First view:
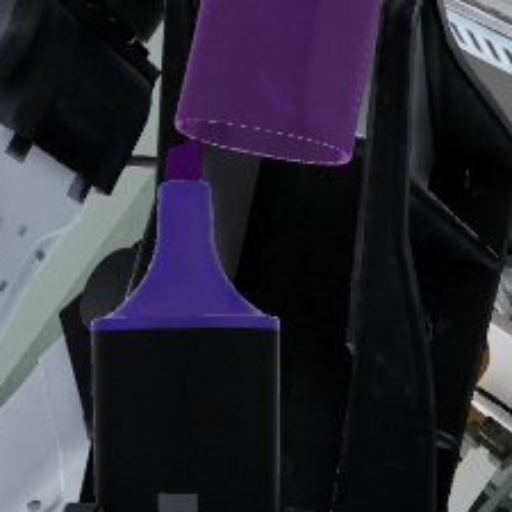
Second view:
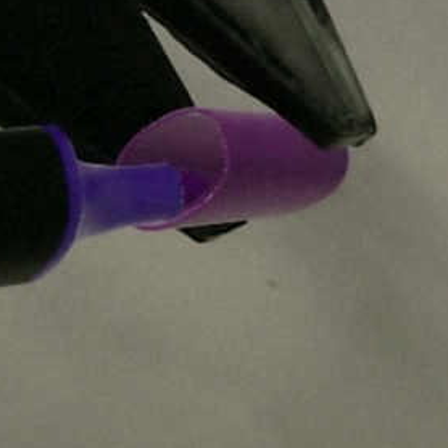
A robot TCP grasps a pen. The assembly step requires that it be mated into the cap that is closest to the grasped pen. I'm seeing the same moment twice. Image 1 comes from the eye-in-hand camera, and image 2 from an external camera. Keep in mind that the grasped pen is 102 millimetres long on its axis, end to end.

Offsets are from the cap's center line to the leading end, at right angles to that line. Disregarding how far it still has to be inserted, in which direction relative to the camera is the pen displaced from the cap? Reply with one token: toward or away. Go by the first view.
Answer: toward
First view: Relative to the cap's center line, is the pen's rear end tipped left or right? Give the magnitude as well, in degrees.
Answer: right, 12°
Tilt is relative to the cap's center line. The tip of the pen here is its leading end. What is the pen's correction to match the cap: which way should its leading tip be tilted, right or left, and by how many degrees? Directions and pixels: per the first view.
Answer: Right, 12 degrees
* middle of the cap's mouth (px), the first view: [262, 142]
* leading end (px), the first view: [185, 139]
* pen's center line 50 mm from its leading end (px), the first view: [187, 482]
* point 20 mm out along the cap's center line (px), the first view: [234, 274]
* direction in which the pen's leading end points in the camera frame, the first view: [-0.01, -1.00, -0.07]
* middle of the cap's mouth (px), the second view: [167, 170]
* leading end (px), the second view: [209, 187]
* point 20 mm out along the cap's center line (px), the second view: [58, 173]
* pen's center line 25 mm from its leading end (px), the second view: [43, 206]
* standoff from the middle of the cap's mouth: 3 mm
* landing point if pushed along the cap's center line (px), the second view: [224, 186]
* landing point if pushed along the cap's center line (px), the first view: [189, 118]
